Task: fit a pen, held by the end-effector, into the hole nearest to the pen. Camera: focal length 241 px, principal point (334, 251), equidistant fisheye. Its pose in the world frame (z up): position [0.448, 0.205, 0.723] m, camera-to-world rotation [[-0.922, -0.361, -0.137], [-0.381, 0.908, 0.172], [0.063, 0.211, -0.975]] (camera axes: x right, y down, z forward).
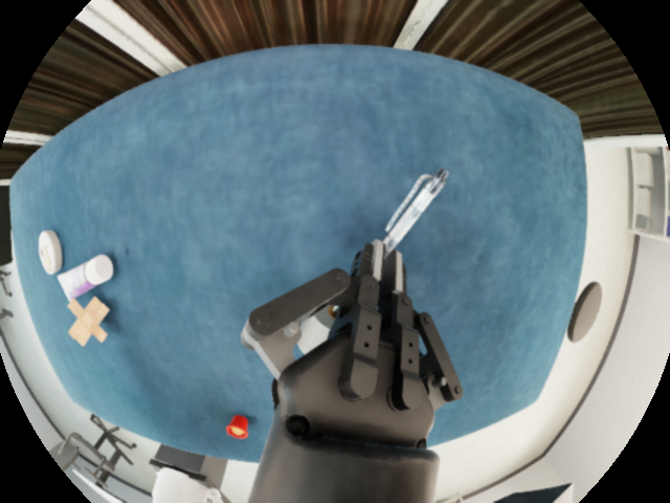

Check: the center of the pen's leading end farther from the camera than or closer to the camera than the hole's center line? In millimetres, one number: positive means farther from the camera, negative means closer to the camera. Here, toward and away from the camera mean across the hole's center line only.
0
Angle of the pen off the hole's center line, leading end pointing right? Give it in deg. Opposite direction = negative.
-8
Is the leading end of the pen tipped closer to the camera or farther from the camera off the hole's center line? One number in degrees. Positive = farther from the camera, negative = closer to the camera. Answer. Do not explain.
+2
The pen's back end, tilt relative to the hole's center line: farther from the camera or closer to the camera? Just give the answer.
Closer
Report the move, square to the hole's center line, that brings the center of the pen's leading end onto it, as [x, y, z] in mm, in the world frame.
[-2.4, 0.3, 1.0]
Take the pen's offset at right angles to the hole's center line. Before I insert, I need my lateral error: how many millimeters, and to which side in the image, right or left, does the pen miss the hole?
3 mm, left
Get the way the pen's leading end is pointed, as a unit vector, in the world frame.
[0.13, 0.93, -0.35]
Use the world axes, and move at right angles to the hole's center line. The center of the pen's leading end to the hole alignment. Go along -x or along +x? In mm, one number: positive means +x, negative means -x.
-2
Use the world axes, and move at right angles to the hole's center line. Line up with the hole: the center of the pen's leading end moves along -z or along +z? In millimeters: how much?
+z, 1 mm
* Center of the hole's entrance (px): (336, 312)
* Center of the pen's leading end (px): (334, 310)
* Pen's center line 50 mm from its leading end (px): (367, 271)
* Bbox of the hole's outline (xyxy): [328, 307, 343, 318]
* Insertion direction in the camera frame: [-0.38, 0.81, 0.44]
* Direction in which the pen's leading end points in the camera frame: [-0.49, 0.72, 0.49]
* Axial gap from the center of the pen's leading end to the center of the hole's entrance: 1 mm
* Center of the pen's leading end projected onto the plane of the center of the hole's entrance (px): (333, 311)
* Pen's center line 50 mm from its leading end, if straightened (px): (359, 264)
